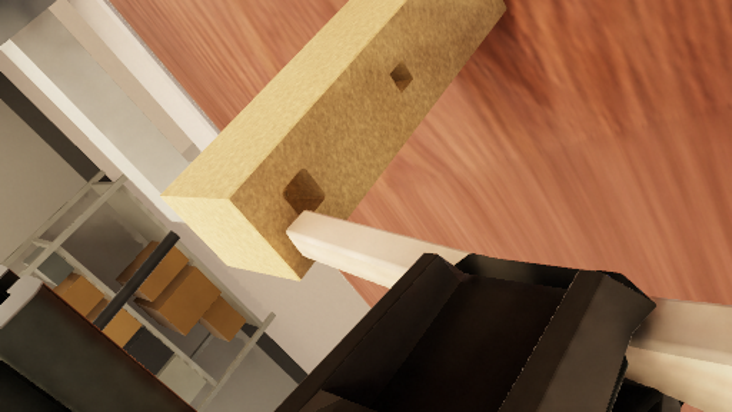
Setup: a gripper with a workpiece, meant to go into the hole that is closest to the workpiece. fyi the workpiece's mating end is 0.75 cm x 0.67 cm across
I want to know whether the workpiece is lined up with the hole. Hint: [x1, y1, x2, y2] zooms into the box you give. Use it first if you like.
[190, 100, 420, 330]
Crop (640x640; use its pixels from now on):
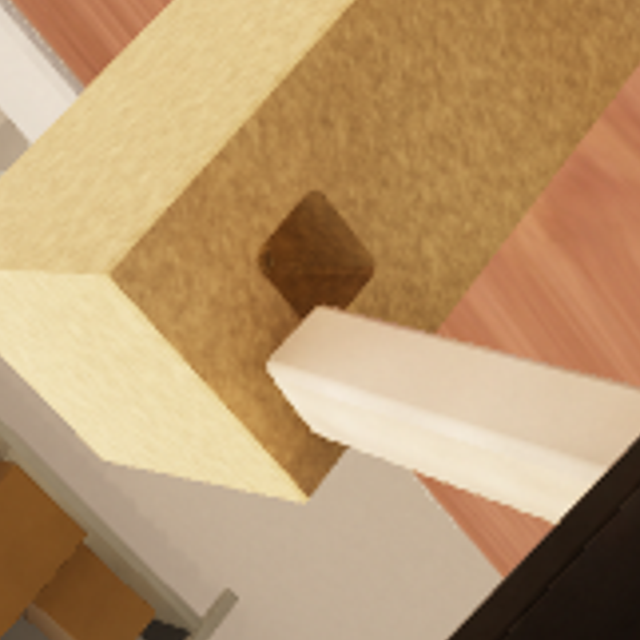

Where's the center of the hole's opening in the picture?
[317, 262]

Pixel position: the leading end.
[316, 368]

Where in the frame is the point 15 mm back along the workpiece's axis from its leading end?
[445, 412]

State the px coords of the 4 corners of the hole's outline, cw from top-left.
[315, 183], [380, 266], [320, 342], [250, 258]

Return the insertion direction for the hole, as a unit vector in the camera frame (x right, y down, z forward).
[-0.66, -0.03, 0.75]

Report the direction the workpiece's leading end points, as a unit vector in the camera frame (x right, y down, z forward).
[-0.62, -0.15, 0.77]

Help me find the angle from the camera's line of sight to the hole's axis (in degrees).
36

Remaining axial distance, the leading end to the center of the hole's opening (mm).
2.1 mm

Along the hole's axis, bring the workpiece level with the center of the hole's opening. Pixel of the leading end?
[298, 366]

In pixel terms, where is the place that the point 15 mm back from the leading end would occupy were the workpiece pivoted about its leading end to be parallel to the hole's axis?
[455, 383]

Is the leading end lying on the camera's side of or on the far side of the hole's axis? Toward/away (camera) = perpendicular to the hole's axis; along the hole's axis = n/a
Camera's side

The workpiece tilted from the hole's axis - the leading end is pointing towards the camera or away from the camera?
Away

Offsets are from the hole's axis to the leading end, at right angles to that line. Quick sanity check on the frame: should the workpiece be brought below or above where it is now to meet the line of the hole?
Above

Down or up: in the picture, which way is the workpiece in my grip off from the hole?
down

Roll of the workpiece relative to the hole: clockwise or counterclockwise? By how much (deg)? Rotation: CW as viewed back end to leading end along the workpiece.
1 degree clockwise

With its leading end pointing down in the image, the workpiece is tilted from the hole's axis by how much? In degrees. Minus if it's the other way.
-7

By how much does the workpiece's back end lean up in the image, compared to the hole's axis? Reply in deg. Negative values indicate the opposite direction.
-7

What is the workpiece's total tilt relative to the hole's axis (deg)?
7
